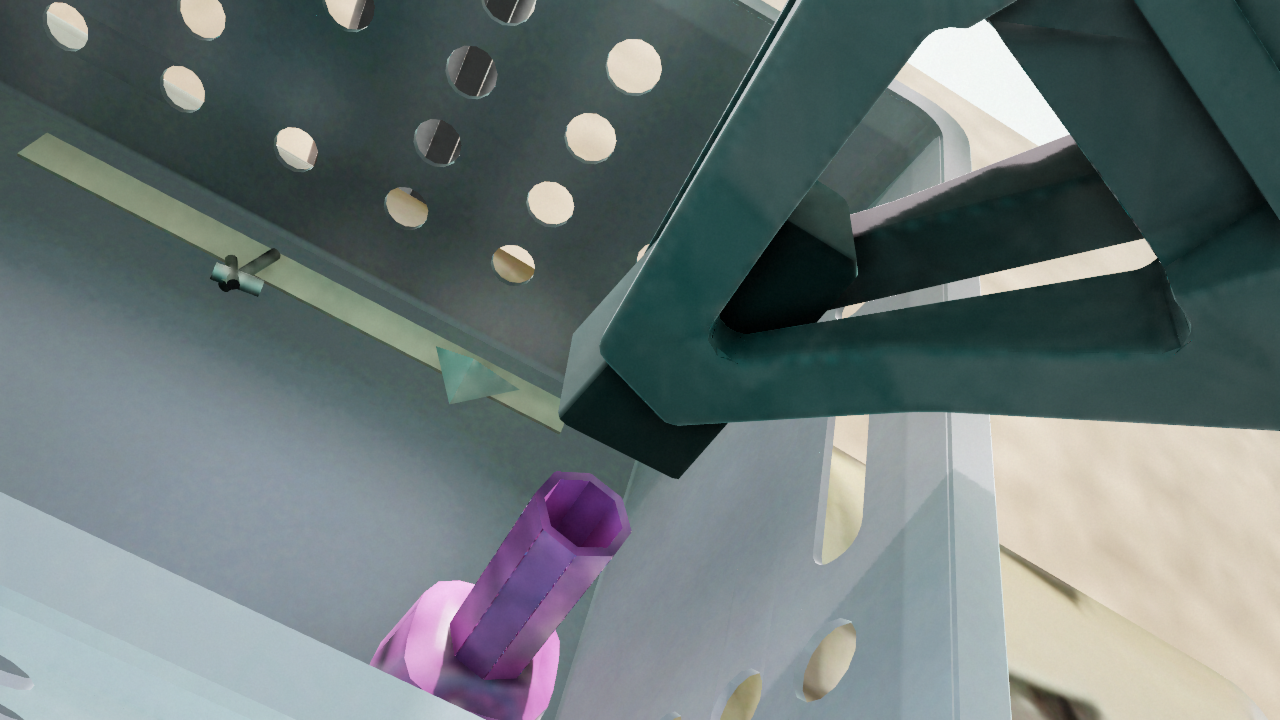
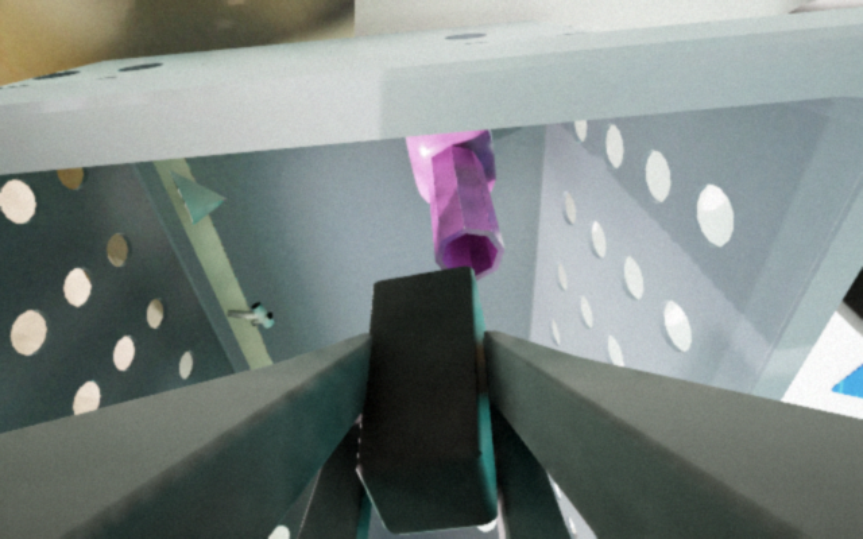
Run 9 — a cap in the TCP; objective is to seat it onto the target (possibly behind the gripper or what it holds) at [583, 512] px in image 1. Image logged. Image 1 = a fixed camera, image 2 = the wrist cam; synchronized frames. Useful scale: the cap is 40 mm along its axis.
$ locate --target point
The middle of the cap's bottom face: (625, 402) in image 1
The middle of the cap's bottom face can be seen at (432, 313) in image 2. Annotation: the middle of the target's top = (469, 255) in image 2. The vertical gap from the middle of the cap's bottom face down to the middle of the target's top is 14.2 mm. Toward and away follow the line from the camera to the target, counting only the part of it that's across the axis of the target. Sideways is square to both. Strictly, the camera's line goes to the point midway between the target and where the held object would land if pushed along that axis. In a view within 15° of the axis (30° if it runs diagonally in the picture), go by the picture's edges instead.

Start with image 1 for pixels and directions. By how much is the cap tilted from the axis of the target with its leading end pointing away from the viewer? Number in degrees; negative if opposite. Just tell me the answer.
-4
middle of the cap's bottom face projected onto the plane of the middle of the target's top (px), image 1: (585, 461)
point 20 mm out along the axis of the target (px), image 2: (481, 322)
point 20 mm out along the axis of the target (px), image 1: (645, 427)
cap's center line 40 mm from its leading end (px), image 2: (430, 501)
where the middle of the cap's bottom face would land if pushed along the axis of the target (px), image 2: (428, 267)
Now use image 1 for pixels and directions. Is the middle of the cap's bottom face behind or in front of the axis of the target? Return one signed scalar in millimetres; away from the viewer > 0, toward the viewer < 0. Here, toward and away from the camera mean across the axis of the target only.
8.5
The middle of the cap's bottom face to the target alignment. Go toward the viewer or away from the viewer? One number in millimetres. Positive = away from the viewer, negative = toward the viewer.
-8.5
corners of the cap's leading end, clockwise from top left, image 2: (371, 282), (472, 264), (488, 342), (396, 356)
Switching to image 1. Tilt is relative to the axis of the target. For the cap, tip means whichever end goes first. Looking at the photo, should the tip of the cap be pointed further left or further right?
It should be pointed further right.
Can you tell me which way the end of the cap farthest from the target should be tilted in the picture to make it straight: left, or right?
Left
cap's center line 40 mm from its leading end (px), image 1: (805, 201)
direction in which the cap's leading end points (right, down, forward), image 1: [-0.54, 0.62, 0.57]
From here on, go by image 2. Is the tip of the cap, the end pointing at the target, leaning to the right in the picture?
Yes
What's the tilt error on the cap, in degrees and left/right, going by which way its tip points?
3° right
